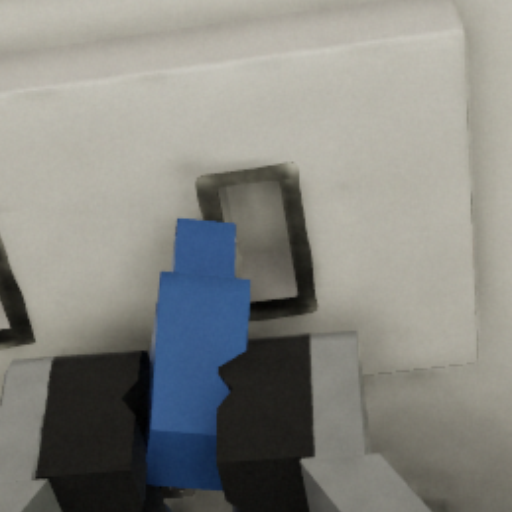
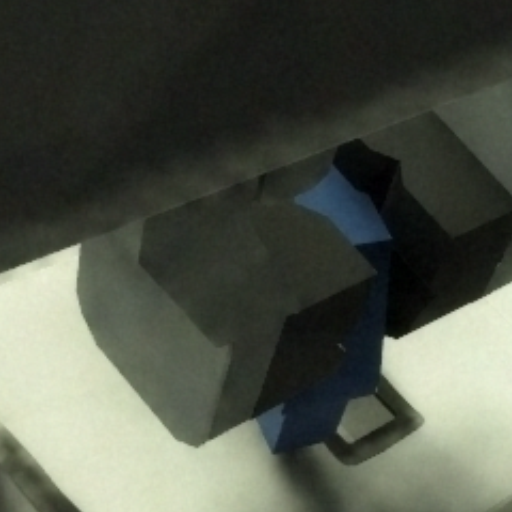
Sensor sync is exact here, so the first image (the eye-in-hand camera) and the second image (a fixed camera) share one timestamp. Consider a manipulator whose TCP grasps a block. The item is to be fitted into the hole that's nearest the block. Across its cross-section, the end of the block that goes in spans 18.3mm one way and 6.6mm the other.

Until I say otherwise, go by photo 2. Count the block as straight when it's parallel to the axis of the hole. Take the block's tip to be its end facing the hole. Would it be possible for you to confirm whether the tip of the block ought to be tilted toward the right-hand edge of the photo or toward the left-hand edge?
It ought to be tilted toward the right-hand edge.

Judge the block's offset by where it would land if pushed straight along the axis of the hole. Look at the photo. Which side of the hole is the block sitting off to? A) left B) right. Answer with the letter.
A

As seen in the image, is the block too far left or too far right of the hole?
Too far left

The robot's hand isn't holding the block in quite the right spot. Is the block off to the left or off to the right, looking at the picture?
It's off to the left.

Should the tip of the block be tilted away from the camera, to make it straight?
No

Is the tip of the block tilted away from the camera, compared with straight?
Yes

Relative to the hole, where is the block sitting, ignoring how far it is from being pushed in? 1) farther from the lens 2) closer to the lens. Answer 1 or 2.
2

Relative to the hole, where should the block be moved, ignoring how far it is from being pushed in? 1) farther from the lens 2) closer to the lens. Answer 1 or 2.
1

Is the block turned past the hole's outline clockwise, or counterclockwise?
clockwise

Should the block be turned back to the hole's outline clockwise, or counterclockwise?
counterclockwise
